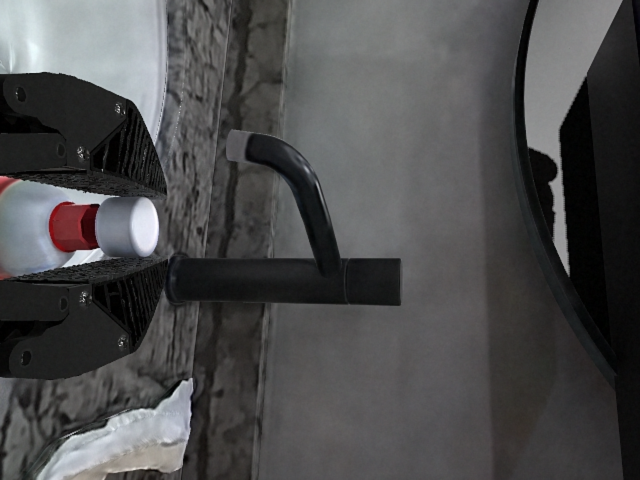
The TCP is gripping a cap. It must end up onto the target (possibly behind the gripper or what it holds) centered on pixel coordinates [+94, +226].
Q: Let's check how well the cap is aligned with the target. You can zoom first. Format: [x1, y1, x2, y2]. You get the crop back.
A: [60, 160, 170, 270]
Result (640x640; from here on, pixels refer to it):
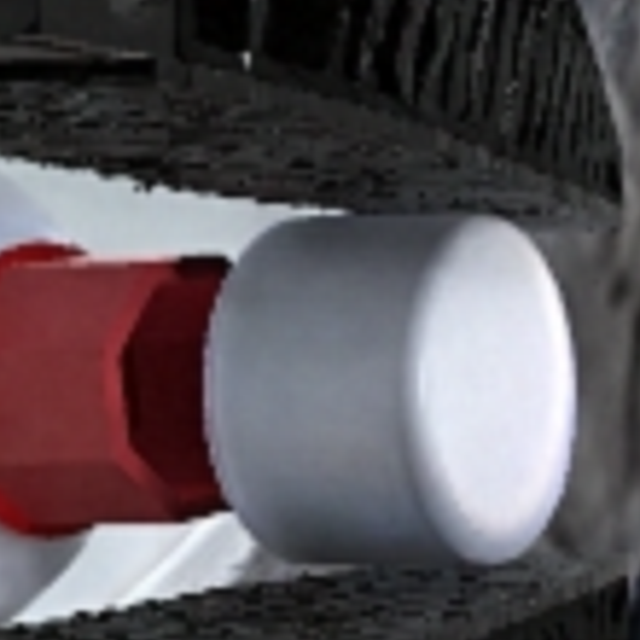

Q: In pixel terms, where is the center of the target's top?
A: (201, 387)

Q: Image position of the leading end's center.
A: (292, 391)

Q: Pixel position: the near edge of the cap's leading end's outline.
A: (193, 394)

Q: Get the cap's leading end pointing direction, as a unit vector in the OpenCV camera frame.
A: [-1.00, 0.00, 0.09]

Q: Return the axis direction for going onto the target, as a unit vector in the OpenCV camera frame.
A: [-0.97, 0.01, 0.25]

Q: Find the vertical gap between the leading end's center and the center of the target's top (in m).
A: 0.0039 m

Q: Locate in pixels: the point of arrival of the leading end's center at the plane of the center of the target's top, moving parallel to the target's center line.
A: (240, 392)

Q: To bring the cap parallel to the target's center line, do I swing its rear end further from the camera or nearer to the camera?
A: nearer

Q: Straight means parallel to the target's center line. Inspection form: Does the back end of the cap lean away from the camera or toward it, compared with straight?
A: The back end leans 9° away from the camera.

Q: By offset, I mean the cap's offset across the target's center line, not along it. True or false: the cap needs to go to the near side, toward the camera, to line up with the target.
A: True

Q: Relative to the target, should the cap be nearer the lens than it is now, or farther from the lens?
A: Nearer
